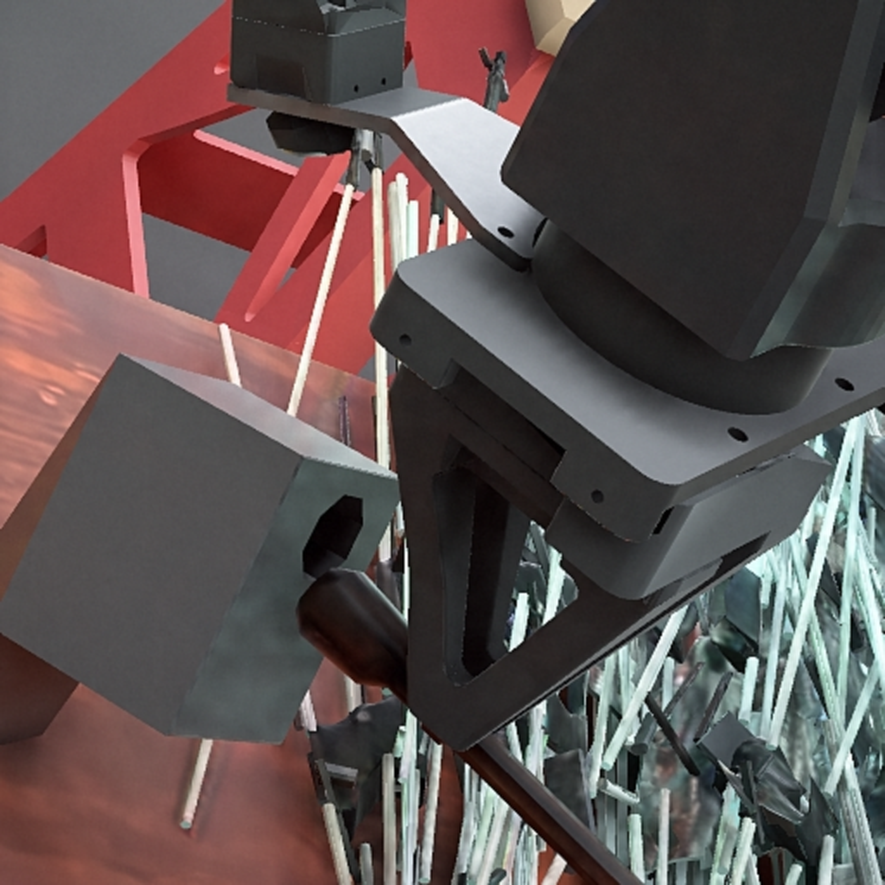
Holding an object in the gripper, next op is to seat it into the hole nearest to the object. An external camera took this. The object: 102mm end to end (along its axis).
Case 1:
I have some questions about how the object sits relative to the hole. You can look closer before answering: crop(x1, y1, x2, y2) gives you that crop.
crop(120, 350, 600, 830)
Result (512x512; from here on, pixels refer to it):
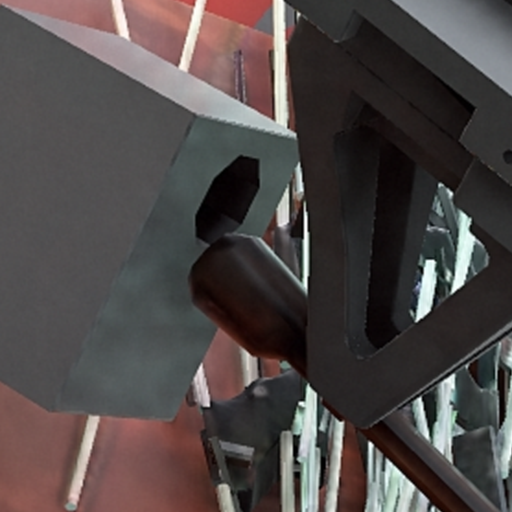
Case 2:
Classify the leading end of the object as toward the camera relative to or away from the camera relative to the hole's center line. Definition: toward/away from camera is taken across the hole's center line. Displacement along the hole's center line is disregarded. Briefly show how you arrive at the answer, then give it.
Leading end at (211, 255), hole at (227, 201)
Gap along the axis ≈ 7.2 mm
Pushed straight in, it lands at (182, 238)
Its miss has a component of 21.2 px toward the camera
Scale that way ≈ 2.38 px/mm
Offset = 21.2 / 2.38 = 8.9 mm
So: Toward
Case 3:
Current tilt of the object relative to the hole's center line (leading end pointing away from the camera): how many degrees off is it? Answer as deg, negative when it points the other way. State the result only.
-11
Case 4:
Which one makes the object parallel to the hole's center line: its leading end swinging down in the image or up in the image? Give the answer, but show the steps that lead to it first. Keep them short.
Leading end at (211, 255)
50 mm back along its center line: (397, 439)
If it were straight, that would be at (423, 379)
The difference has a component of 66.1 px down in the image
At about 5.47 px/mm, that's 66.1 / 5.47 = 12.1 mm
Its tail end leans asin(12.1 / 50) = 14° that way, so its leading end points up in the image
So: Down
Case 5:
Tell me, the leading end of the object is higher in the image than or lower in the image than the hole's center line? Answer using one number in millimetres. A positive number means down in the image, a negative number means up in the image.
10.4
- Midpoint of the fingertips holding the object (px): (354, 396)
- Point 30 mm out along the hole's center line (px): (351, 272)
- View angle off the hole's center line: 63°
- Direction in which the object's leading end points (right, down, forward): [-0.70, -0.67, 0.27]
